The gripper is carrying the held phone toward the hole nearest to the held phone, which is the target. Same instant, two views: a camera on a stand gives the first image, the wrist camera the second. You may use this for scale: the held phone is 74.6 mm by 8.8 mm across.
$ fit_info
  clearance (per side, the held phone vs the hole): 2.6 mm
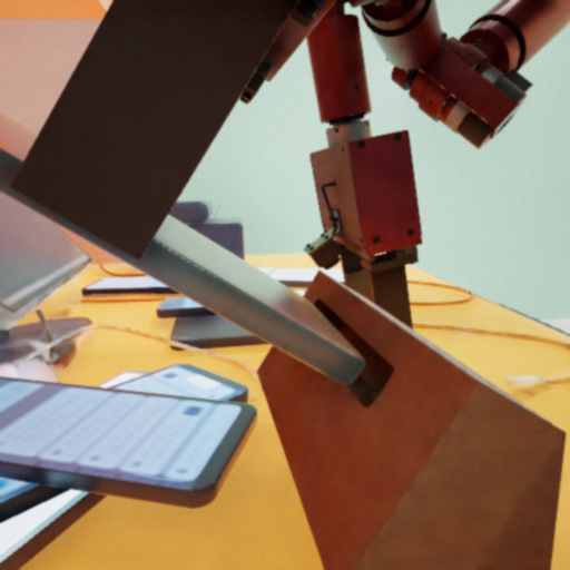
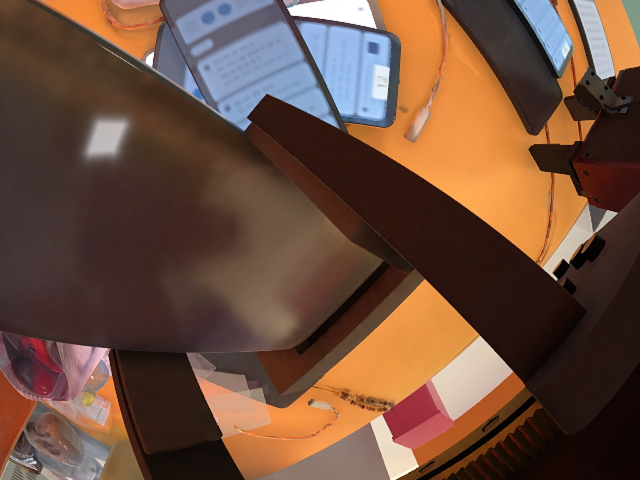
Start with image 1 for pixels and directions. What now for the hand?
It's lined up and straight, so guide it straight in.
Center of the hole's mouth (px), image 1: (337, 341)
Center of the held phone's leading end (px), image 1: (330, 338)
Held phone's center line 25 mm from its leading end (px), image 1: (270, 303)
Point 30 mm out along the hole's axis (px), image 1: (264, 301)
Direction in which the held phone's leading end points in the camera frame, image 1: [0.82, 0.50, 0.27]
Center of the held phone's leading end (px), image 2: (338, 298)
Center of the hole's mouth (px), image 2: (341, 298)
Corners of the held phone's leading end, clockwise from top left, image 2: (378, 244), (390, 255), (301, 344), (293, 332)
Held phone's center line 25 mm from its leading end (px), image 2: (311, 293)
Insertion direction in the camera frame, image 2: [0.54, 0.27, 0.80]
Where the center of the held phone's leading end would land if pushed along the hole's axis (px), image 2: (341, 298)
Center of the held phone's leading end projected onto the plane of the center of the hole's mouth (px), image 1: (337, 341)
